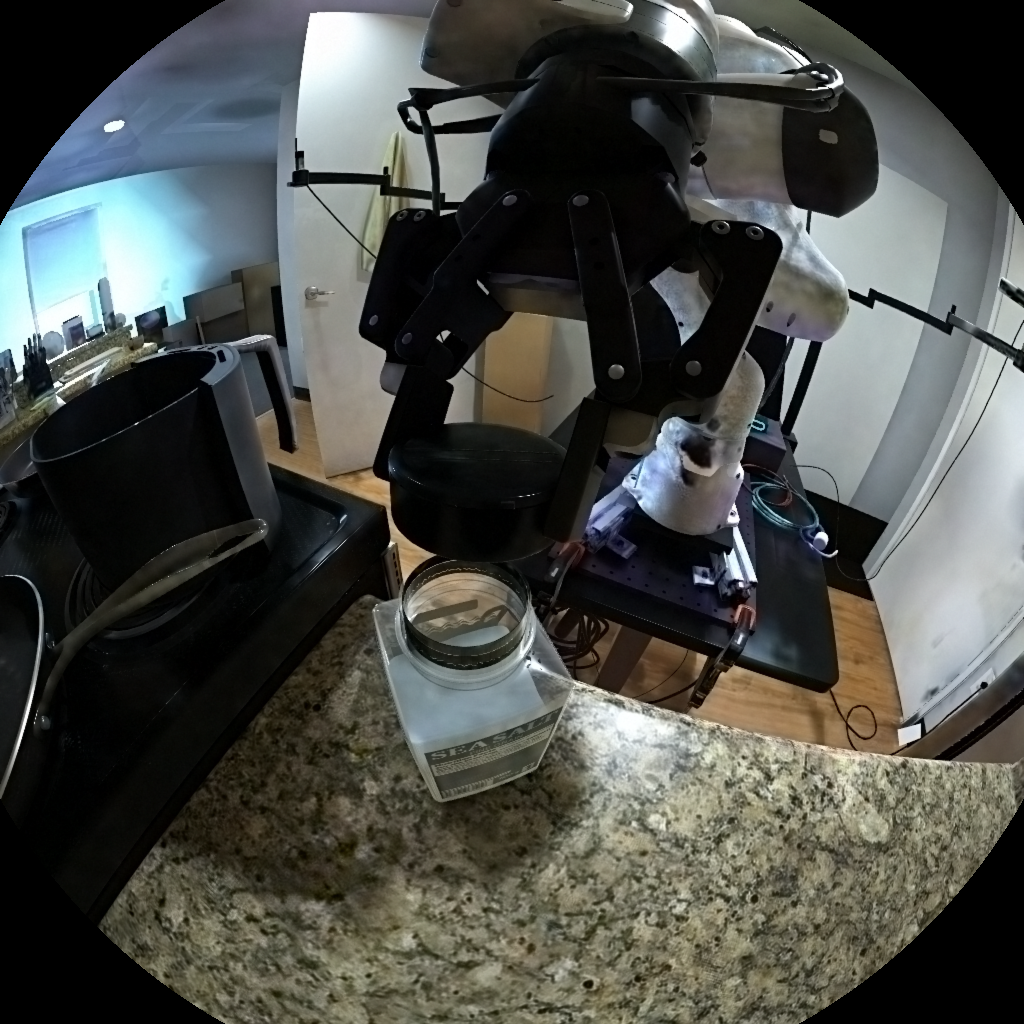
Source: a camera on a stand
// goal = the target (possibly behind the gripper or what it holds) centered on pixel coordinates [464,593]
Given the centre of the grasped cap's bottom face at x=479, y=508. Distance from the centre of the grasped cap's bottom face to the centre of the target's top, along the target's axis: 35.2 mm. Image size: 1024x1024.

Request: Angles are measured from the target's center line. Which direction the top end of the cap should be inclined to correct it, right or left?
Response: It should be inclined to the left.
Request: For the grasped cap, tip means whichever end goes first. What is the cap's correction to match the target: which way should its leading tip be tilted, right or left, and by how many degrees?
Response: Right, 2 degrees
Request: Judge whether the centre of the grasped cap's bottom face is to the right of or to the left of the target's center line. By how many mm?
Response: right, 4.6 mm
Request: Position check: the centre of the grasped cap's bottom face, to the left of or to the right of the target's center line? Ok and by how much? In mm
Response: right, 4.6 mm
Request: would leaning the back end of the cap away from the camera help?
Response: no
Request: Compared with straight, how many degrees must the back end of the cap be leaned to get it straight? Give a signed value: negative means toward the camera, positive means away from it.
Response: -6°
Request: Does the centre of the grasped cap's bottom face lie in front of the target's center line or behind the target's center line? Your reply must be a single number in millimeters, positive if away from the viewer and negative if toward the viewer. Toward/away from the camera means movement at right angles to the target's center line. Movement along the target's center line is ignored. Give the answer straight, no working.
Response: 4.8
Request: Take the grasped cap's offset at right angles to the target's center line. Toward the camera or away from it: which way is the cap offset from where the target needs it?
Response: Away
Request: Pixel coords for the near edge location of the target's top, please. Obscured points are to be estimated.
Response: x=464, y=650
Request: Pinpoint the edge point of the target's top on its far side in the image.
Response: x=465, y=547
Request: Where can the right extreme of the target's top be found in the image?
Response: x=532, y=593
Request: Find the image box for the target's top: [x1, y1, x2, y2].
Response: [398, 547, 531, 650]
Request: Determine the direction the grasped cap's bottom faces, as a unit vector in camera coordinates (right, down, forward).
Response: [-0.10, 0.85, 0.52]
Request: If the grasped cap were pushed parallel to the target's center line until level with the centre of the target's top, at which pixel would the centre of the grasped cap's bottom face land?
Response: x=477, y=583
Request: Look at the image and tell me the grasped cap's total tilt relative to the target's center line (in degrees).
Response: 7°
